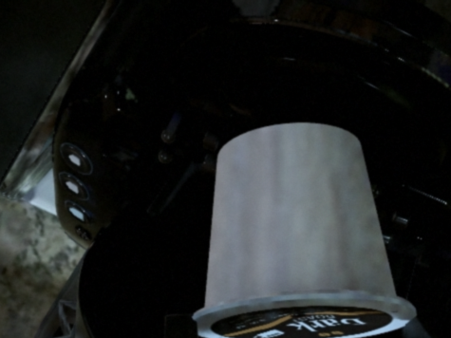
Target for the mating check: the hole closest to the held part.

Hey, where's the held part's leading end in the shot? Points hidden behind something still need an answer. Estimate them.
[288, 155]
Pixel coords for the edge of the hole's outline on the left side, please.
[248, 97]
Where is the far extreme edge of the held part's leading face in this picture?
[279, 183]
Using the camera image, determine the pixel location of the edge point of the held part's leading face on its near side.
[299, 122]
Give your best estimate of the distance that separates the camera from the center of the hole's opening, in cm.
20.0 cm
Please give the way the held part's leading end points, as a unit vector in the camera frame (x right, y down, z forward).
[-0.02, -0.95, 0.32]
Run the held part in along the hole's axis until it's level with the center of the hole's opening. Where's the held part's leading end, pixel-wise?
[314, 98]
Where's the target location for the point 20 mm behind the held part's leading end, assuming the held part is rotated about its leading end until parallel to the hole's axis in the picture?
[256, 225]
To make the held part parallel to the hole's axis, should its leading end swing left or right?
Right
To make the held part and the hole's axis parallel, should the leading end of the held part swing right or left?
Right
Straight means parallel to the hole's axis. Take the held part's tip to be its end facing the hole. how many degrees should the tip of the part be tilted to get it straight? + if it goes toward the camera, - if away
+4°
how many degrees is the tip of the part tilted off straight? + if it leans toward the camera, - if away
-4°
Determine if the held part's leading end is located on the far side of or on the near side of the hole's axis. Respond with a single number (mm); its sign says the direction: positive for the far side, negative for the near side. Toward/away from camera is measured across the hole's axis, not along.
-14.9
